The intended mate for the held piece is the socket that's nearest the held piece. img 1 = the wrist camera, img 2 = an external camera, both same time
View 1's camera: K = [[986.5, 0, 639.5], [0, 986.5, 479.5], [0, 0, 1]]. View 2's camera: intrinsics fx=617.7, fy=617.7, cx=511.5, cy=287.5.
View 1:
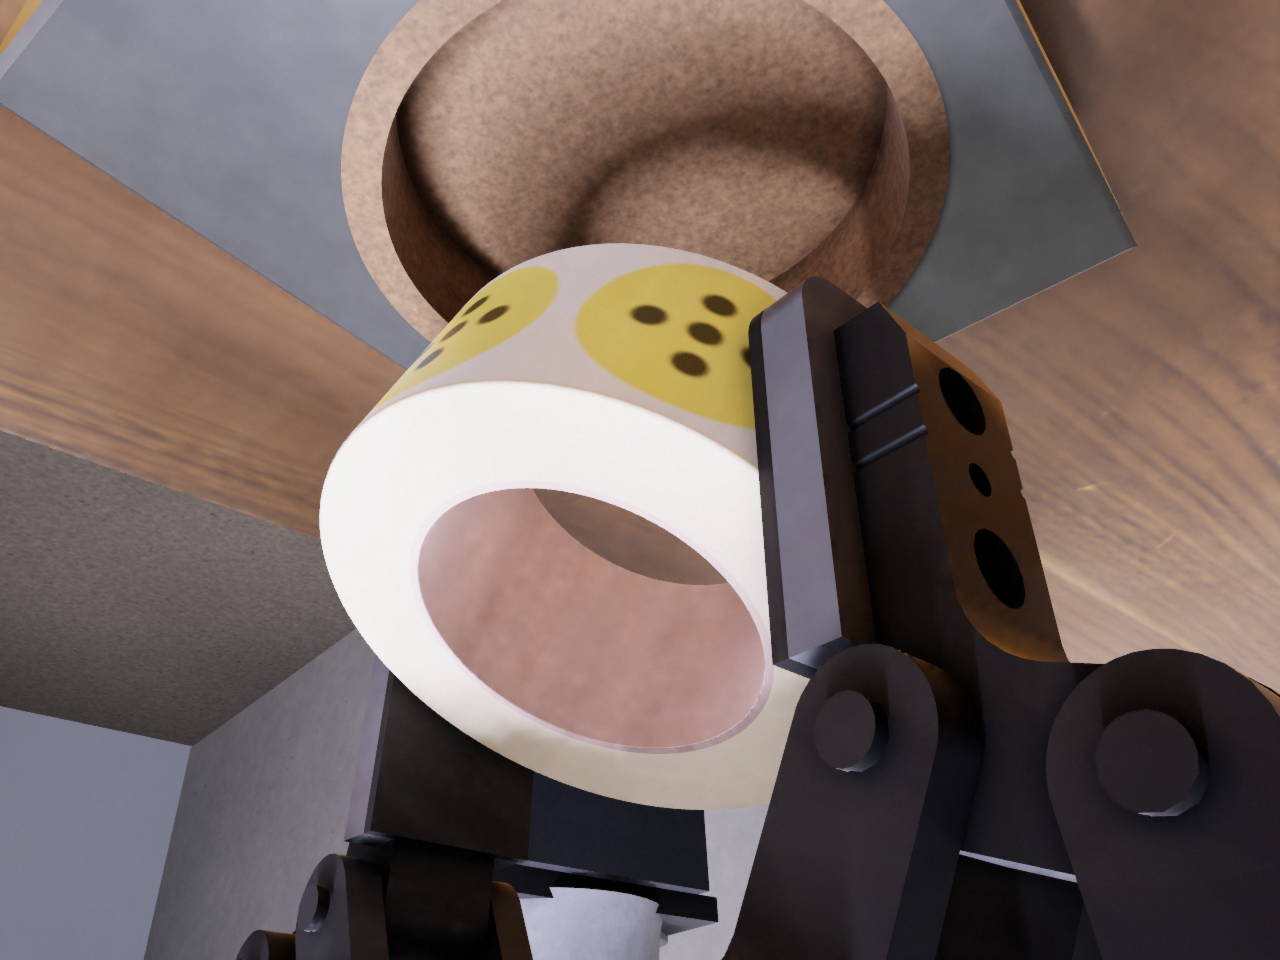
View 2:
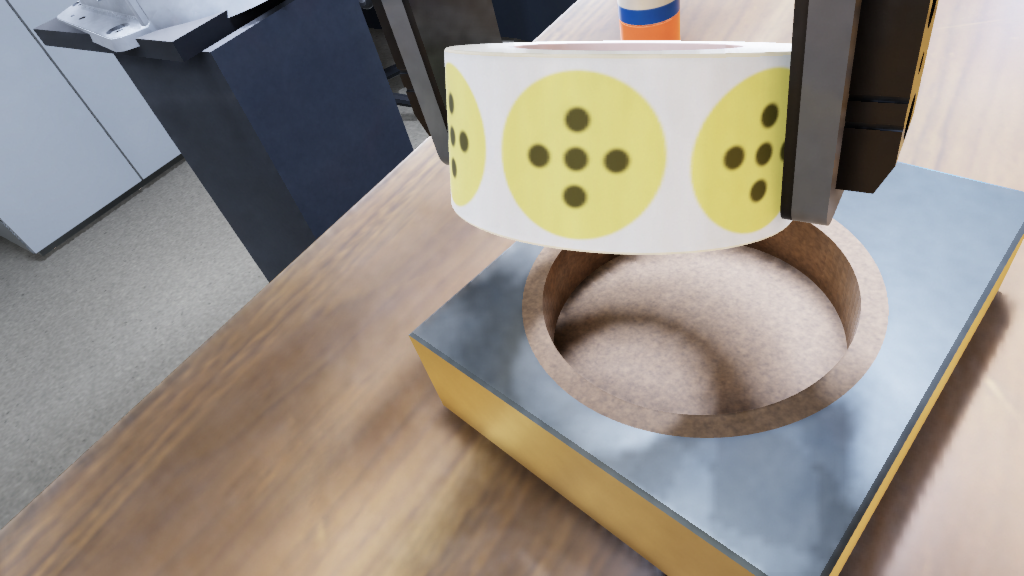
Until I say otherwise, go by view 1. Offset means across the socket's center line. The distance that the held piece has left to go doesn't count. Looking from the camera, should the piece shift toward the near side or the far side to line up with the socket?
Near side
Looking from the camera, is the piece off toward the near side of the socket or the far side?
Far side
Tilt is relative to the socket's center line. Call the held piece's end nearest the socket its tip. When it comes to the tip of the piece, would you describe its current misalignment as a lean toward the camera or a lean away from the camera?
Away
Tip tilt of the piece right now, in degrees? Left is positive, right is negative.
-19°
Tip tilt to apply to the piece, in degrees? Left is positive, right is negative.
+19°
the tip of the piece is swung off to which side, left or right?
right
